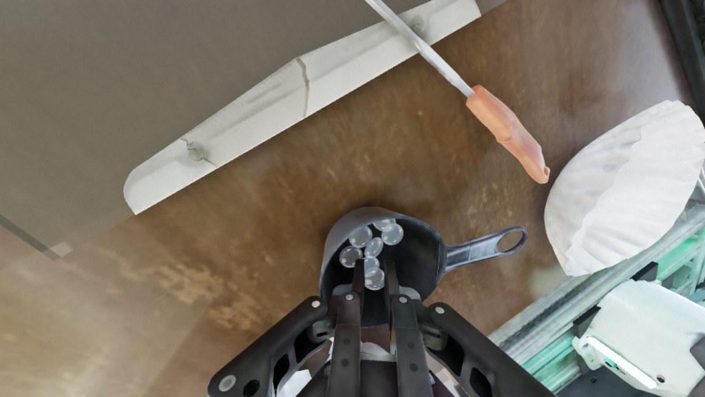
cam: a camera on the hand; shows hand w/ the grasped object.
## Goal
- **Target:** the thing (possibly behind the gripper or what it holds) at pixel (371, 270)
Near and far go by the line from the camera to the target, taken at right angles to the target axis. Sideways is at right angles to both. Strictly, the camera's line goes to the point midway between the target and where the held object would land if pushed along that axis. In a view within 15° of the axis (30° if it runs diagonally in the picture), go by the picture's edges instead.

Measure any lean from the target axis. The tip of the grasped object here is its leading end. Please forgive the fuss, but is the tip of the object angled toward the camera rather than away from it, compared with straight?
No
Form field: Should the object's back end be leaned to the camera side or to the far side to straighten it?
The back end should be leaned 11° to the far side.
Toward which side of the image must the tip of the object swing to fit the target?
Left
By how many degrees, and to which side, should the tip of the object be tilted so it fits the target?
18° to the left
